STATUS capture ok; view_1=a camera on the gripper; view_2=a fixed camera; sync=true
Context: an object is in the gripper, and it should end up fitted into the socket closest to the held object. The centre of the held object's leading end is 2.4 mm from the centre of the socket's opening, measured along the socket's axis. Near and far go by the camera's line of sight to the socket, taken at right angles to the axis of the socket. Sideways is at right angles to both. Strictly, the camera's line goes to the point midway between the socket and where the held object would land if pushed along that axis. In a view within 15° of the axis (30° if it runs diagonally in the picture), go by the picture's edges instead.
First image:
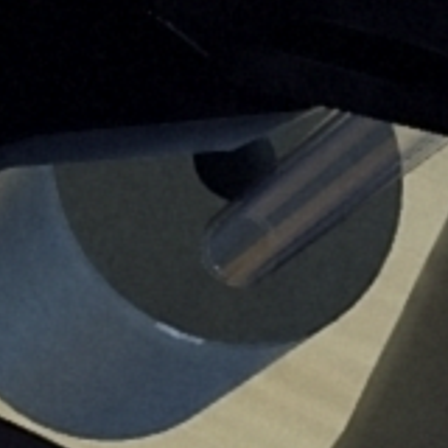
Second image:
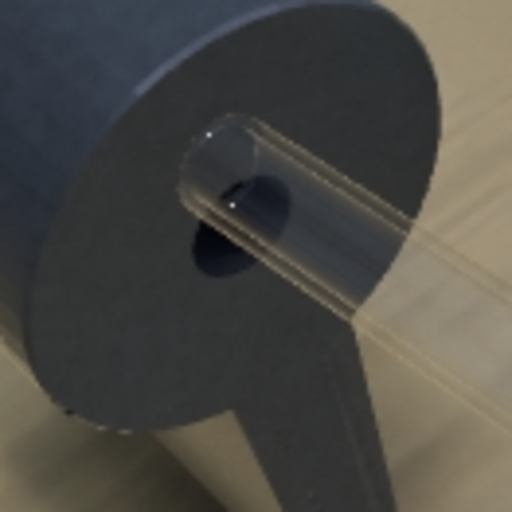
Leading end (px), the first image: (238, 247)
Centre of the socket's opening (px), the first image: (235, 159)
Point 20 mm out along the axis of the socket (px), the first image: (300, 100)
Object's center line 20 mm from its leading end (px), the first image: (292, 204)
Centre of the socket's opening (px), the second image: (242, 226)
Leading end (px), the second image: (220, 163)
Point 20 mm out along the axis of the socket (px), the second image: (385, 355)
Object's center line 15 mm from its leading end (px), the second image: (337, 241)
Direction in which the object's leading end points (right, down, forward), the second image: [-0.55, -0.43, 0.72]
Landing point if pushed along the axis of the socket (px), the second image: (204, 148)
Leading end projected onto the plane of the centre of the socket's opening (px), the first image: (231, 253)
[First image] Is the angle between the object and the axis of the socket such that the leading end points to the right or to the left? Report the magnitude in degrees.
4 degrees right
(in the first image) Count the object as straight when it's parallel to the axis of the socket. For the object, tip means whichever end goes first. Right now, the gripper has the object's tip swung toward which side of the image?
Right
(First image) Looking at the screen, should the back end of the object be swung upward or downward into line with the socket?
upward
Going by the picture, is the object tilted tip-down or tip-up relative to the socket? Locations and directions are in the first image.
tip-up
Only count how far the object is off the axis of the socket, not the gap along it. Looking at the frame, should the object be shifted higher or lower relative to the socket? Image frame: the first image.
Higher
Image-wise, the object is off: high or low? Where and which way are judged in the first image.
Low
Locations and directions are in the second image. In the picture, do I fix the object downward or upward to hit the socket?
Fix it downward in the picture.
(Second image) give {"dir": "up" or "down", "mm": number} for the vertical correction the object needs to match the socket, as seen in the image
{"dir": "down", "mm": 3}
